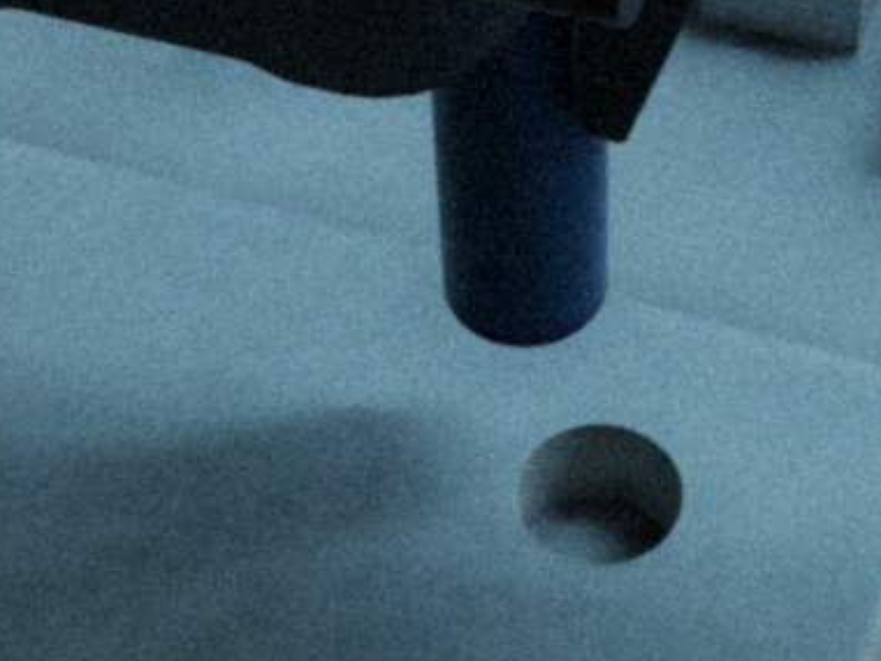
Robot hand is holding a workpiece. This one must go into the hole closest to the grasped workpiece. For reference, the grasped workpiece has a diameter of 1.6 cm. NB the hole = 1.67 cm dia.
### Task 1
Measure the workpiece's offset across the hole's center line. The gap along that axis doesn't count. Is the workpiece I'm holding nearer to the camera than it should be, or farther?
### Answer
It's farther than it should be.
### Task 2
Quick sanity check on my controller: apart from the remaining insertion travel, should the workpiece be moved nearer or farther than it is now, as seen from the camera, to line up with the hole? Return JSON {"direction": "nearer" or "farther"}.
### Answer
{"direction": "nearer"}
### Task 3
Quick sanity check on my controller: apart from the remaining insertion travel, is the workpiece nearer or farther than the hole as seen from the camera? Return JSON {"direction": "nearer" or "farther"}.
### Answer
{"direction": "farther"}
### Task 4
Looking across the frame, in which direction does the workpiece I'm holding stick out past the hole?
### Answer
To the left.
